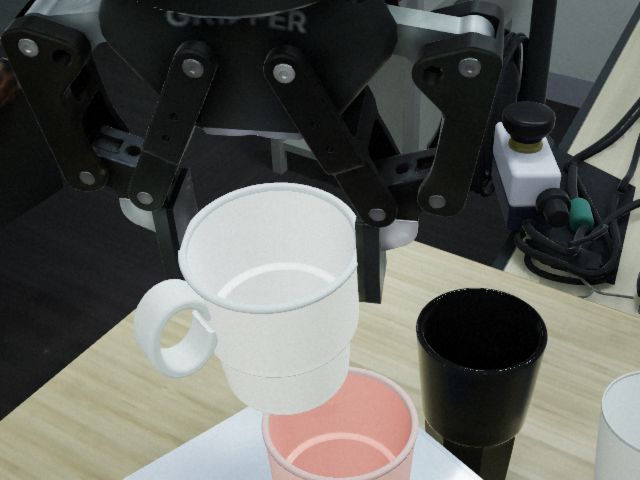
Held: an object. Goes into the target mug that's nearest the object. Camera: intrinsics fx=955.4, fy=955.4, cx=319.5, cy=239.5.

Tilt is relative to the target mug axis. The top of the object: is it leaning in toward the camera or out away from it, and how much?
In toward the camera, 7 degrees

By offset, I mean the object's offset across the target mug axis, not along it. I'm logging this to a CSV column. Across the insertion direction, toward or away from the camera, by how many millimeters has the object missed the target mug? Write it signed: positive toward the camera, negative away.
-2.6

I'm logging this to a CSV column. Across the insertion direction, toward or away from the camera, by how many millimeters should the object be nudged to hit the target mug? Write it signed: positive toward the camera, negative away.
2.6

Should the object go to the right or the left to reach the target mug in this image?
The right

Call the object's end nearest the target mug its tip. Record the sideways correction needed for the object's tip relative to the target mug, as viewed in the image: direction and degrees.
Left, 2°
